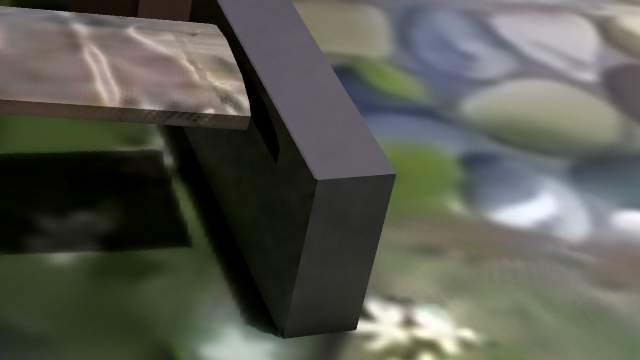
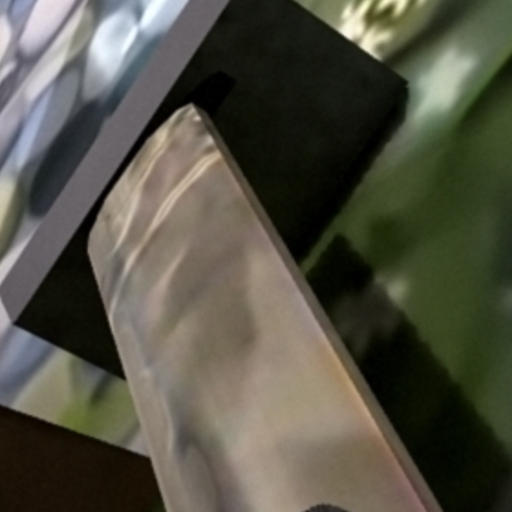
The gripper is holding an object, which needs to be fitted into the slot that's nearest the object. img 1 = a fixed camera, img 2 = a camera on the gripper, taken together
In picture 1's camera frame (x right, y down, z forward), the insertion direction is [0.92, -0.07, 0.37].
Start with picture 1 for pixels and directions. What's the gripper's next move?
Swing the object's tail end 7 degrees toward the bottom of the picture, pivoting on its leading end. Move the object 8.9 mm toward the bottom of the picture and 5.4 mm nearer to the camera. Then guide it straight in.
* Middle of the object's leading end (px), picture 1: (230, 69)
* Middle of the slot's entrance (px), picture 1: (252, 99)
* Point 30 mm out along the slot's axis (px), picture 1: (149, 105)
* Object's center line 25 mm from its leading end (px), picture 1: (145, 63)
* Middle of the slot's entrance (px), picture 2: (169, 149)
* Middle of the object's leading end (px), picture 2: (140, 178)
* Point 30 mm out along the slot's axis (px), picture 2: (204, 189)
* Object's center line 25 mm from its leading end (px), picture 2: (155, 213)
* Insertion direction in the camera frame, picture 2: [-0.33, -0.41, 0.85]
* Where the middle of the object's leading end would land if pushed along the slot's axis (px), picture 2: (135, 172)
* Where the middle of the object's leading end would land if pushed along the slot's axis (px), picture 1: (244, 68)
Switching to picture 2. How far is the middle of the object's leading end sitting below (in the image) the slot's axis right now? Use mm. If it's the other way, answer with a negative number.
5.3
